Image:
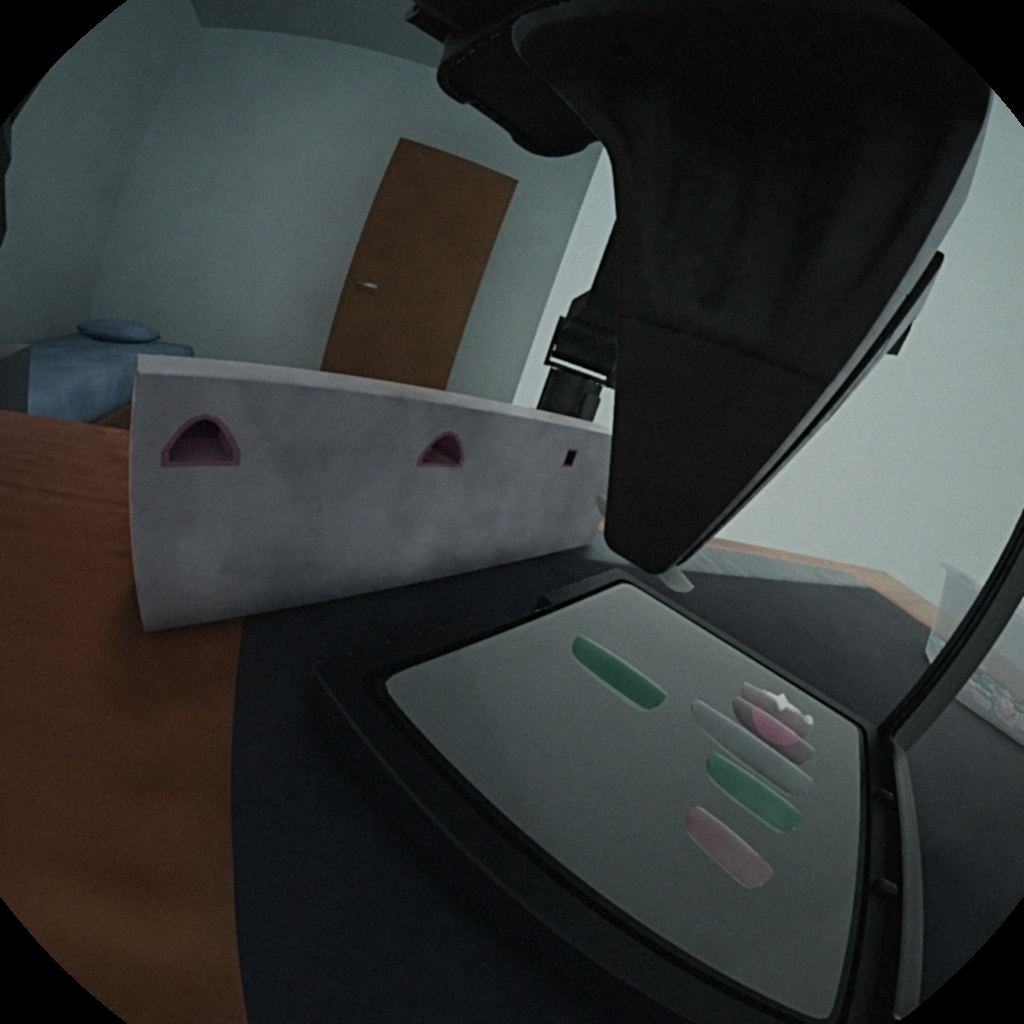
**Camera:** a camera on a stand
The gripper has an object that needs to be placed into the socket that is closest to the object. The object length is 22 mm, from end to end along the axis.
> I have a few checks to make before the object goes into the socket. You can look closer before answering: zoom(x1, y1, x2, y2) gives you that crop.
zoom(380, 230, 910, 760)
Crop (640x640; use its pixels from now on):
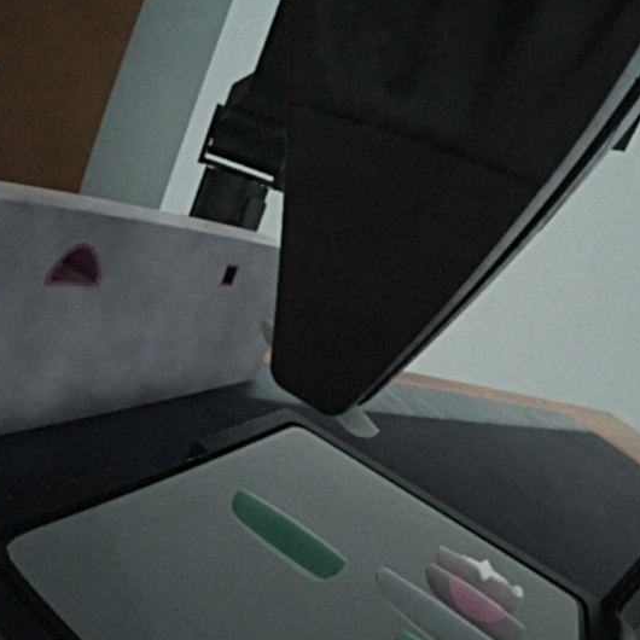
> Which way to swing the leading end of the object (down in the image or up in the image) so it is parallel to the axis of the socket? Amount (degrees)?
15 degrees down
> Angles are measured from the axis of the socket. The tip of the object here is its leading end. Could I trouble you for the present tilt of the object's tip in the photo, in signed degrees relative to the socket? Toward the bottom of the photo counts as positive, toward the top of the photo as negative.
-15°
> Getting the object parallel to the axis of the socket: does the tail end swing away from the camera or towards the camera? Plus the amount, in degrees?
4 degrees towards
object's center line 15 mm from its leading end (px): (338, 397)
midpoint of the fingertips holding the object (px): (320, 400)
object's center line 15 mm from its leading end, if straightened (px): (355, 371)
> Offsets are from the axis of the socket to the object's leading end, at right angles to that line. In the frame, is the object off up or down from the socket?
up
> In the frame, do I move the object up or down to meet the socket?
down
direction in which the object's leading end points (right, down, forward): [-0.60, -0.67, 0.45]
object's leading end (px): (263, 321)
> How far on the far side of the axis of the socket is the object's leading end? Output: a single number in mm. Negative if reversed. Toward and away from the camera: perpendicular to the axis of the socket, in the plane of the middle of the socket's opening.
3.5
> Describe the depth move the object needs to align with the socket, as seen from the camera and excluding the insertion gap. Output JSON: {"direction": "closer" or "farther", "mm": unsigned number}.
{"direction": "closer", "mm": 3.5}
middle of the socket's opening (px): (78, 264)
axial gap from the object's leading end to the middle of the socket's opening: 33.1 mm
